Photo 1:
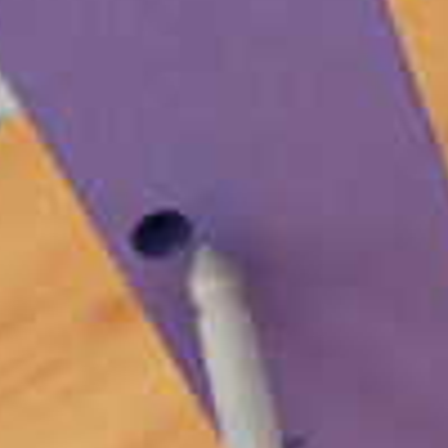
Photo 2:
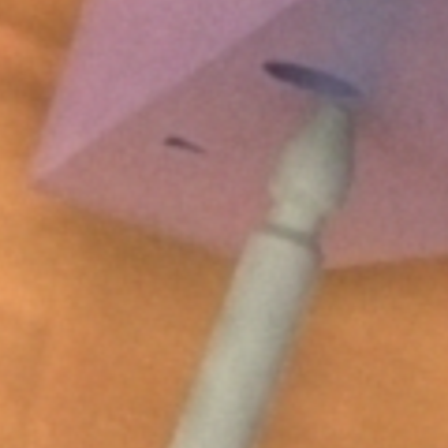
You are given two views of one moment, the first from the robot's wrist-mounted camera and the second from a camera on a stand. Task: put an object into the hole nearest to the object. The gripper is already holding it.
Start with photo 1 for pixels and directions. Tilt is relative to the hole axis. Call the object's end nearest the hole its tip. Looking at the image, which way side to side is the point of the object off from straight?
Right

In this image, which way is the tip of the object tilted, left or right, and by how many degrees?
Right, 3 degrees

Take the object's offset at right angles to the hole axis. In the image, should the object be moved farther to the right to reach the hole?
No

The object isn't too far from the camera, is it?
Yes, it is.

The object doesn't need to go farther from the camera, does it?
No, it doesn't.

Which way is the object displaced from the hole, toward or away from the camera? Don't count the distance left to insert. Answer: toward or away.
away
